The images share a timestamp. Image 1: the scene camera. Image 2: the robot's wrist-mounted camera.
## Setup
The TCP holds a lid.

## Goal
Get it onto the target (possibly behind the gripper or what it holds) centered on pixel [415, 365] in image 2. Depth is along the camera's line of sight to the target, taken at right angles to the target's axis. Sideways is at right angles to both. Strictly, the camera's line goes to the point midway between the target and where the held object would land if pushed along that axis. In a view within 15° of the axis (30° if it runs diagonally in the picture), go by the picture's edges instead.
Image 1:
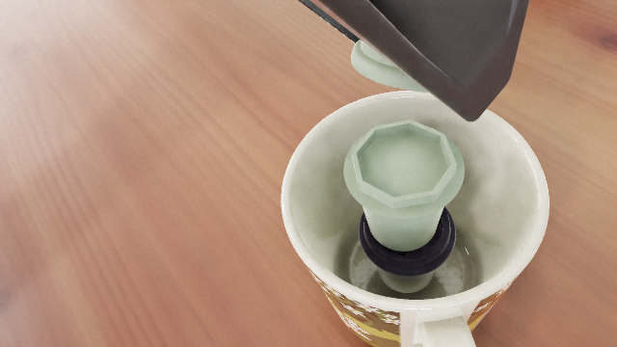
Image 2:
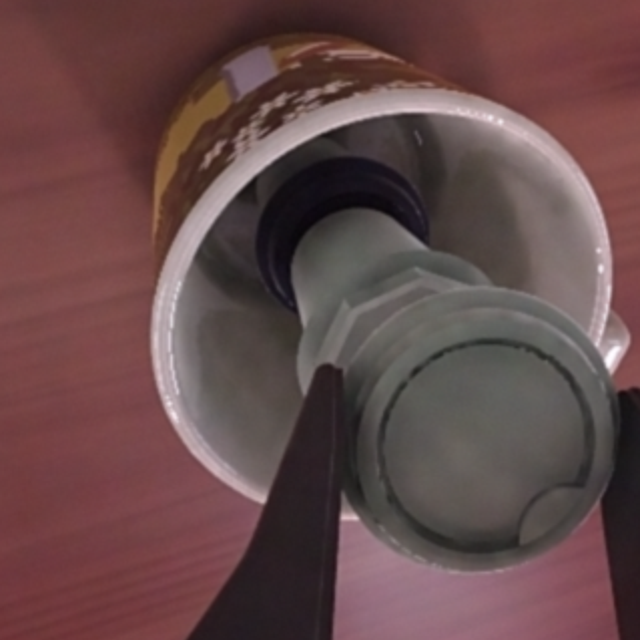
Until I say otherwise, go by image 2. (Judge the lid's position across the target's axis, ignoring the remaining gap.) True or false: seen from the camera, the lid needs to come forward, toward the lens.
False
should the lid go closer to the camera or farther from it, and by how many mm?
farther from the camera, 8.5 mm
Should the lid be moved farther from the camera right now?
Yes
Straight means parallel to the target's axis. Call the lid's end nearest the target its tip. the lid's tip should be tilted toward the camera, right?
yes
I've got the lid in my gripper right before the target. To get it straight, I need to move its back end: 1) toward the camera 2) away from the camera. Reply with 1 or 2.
2
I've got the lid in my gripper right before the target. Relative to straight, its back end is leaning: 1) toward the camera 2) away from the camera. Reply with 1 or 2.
1
